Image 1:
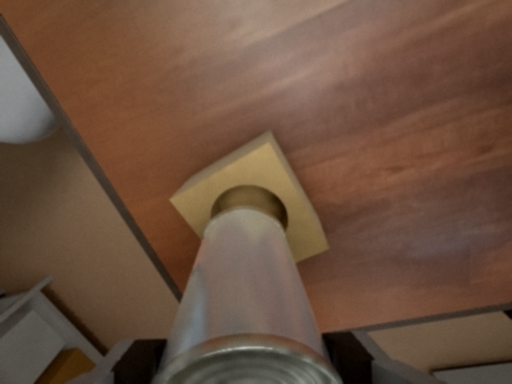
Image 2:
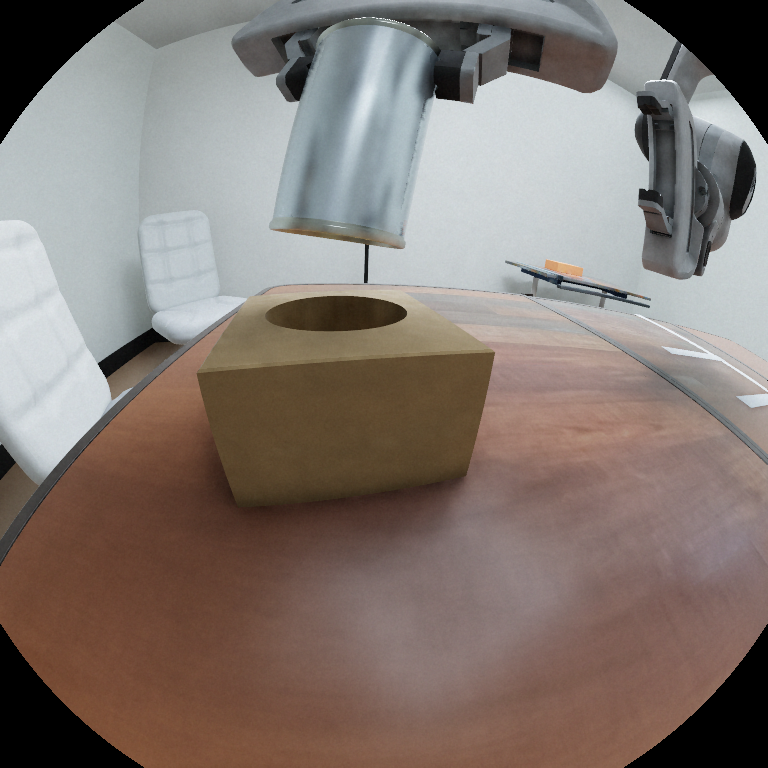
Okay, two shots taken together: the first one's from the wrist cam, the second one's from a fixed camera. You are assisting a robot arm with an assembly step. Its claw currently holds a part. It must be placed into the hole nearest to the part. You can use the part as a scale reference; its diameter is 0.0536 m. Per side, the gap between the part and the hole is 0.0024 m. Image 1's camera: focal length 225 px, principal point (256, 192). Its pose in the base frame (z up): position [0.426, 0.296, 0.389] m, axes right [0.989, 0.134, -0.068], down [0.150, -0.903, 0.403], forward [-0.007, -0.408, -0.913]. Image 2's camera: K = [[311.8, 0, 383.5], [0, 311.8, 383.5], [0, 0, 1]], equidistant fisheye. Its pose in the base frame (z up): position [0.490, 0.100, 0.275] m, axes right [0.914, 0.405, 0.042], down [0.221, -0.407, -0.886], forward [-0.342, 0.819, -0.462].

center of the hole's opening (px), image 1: (249, 220)
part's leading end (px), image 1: (244, 245)
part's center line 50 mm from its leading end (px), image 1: (245, 307)
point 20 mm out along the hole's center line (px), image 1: (246, 236)
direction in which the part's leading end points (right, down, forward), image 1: [-0.05, -0.30, 0.95]
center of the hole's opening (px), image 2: (336, 309)
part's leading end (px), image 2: (336, 237)
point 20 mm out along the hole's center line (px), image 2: (336, 261)
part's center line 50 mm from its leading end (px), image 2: (361, 123)
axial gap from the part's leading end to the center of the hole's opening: 29.6 mm
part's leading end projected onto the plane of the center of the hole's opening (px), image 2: (336, 309)
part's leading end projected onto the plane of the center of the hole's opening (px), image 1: (249, 220)
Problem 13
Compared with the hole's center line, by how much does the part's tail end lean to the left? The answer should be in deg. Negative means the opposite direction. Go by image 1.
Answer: -6
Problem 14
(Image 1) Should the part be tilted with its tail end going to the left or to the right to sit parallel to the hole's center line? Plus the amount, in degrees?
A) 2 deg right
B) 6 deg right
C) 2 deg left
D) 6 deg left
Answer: D
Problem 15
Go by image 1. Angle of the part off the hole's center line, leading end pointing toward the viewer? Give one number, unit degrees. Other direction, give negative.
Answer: -8
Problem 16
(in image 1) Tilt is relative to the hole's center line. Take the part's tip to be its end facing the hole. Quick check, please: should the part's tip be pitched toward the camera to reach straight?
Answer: Yes
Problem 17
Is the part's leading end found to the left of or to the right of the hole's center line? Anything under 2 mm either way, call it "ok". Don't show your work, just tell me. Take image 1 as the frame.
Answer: ok
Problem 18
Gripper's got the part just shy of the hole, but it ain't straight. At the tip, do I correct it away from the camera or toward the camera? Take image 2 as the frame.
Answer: Away
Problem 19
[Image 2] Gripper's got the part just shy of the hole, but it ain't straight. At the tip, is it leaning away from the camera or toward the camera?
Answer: Toward
